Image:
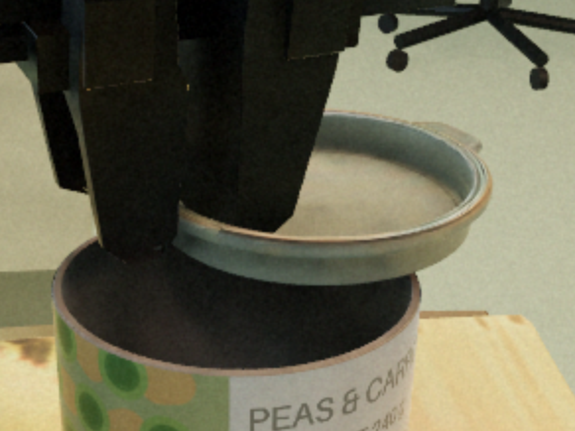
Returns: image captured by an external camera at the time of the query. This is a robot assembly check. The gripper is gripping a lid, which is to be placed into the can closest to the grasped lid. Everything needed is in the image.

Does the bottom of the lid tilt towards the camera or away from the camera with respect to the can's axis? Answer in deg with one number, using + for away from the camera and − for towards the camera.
1
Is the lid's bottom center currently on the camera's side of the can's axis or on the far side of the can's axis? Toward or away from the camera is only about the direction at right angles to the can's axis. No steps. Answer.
Far side
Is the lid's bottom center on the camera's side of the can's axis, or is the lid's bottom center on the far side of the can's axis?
Far side
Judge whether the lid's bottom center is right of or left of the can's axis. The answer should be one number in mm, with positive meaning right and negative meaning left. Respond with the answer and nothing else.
13.4
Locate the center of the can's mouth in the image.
(238, 278)
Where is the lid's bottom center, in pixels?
(314, 213)
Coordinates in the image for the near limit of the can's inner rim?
(229, 369)
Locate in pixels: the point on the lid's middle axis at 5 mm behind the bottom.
(315, 188)
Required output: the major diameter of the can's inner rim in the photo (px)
350 px
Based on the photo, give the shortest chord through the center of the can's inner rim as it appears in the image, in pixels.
158 px
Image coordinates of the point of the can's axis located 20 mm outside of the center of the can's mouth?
(239, 169)
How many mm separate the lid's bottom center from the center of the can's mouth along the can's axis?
2.6 mm
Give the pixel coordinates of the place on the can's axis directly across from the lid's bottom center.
(238, 265)
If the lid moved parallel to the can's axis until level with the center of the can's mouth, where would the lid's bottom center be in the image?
(313, 225)
